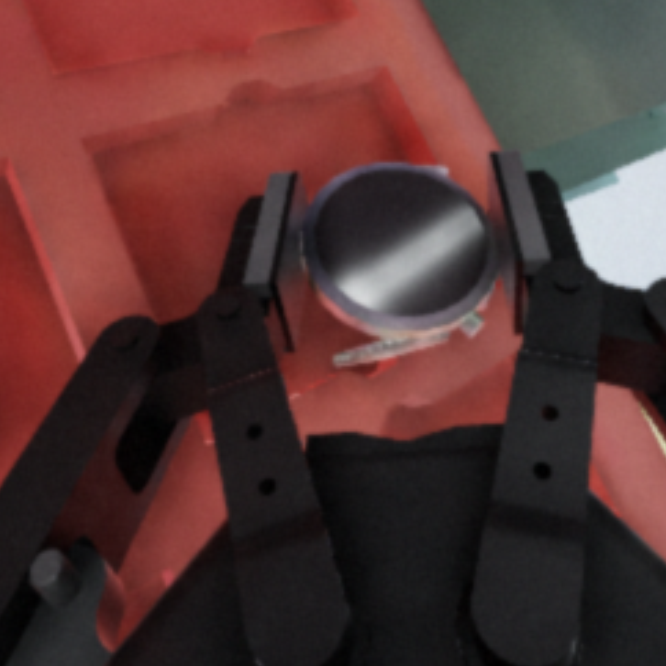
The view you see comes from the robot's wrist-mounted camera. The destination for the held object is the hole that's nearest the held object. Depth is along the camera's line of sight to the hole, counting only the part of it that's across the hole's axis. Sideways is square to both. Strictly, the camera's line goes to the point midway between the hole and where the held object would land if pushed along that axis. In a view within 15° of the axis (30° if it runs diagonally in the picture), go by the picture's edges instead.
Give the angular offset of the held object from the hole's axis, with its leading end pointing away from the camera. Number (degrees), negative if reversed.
+7

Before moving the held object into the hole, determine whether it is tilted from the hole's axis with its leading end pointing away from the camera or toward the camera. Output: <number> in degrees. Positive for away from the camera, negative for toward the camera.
+7

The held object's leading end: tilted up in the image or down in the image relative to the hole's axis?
down

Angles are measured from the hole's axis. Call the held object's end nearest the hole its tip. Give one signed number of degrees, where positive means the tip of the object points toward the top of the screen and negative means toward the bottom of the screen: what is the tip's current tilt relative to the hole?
-23

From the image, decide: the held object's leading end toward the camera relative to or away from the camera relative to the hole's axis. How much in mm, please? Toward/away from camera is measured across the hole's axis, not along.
away, 5.4 mm

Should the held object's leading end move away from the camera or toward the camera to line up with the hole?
toward

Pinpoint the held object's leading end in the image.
(394, 261)

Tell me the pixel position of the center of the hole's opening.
(312, 220)

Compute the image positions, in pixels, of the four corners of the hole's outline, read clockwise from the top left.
(71, 121), (380, 51), (509, 300), (213, 465)

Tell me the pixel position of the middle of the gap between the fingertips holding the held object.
(396, 202)

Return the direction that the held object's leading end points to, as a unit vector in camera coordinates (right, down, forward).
[-0.10, 0.62, 0.78]

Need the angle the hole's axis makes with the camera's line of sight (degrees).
31 degrees

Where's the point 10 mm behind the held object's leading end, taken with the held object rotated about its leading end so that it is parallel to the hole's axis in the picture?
(416, 248)

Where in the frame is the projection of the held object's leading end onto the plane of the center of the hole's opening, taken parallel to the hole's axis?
(372, 274)

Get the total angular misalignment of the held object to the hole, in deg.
24 degrees
